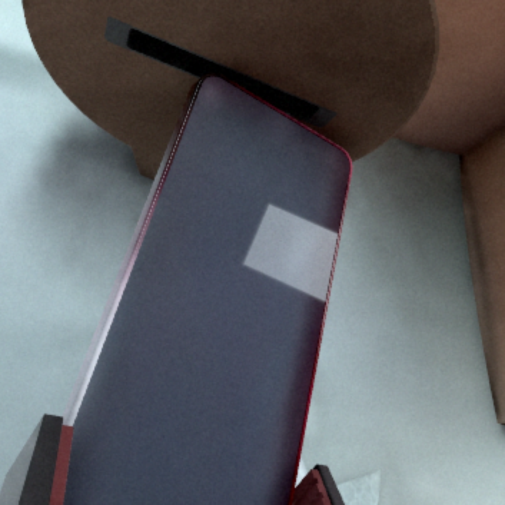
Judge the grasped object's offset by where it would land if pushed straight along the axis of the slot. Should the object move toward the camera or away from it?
toward
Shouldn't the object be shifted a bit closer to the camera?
Yes
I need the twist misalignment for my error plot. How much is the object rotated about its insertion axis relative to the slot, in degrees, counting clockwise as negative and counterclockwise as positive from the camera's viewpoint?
-11°
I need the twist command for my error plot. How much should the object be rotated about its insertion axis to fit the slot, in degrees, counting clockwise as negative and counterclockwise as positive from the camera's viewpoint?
11°
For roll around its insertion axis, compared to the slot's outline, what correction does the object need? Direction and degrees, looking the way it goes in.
Counterclockwise 11°
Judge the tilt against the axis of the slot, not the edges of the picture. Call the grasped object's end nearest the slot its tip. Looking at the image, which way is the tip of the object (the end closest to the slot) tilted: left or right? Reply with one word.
right
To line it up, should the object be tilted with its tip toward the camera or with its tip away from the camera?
Tilt it 10° with its tip away from the camera.
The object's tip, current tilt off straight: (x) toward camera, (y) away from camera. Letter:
x
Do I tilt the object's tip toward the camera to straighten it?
No.
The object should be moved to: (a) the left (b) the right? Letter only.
a
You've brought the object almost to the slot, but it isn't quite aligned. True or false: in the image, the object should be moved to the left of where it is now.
True
